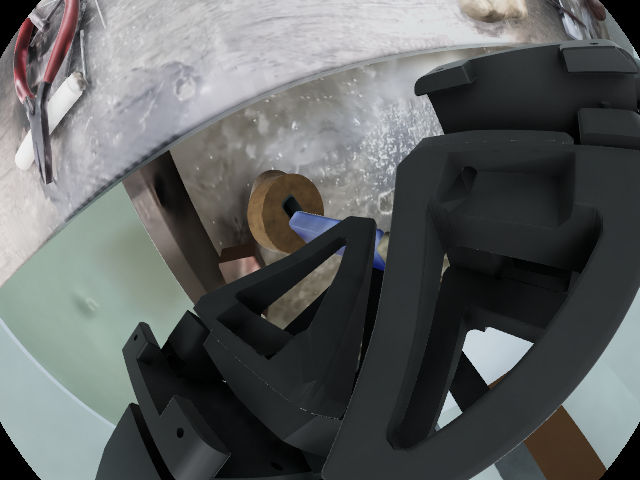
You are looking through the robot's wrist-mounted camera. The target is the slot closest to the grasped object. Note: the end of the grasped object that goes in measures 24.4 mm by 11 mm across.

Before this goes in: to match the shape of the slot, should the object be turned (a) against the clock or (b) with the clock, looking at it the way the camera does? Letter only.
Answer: b

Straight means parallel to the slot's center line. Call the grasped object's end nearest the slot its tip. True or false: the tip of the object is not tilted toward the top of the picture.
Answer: False

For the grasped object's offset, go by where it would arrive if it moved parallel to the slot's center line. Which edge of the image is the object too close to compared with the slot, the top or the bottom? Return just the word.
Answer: bottom

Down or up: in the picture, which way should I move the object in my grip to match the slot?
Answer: up

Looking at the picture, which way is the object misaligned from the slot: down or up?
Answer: Down

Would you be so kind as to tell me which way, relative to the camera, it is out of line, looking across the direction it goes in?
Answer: Toward the camera

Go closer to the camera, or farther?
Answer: Farther.

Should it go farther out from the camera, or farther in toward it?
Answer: Farther out from the camera, 12 mm.

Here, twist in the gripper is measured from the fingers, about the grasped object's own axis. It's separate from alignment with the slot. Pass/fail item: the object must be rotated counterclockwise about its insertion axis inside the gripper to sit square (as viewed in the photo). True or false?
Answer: False
